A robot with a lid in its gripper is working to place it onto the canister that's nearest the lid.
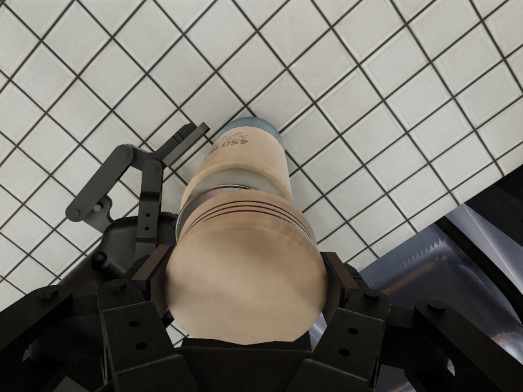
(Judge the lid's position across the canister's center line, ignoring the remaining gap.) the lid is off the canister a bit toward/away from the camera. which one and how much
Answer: away, 1.8 mm
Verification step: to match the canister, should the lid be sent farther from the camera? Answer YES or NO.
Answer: NO
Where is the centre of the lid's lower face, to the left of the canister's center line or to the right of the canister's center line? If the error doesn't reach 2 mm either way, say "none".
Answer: Right
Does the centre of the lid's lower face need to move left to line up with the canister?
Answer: Yes
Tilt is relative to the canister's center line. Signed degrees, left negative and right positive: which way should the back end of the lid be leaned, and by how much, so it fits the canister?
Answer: -2.0°
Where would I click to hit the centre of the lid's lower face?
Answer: [247, 252]
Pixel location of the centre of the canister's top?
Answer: [232, 238]
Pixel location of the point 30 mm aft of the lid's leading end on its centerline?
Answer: [246, 294]
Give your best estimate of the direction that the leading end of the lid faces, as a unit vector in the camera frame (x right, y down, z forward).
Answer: [-0.02, -0.38, 0.92]
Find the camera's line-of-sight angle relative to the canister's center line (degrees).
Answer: 30.1 degrees
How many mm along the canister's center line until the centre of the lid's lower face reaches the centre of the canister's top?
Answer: 8.3 mm
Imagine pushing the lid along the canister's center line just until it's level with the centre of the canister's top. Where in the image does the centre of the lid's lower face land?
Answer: [248, 243]
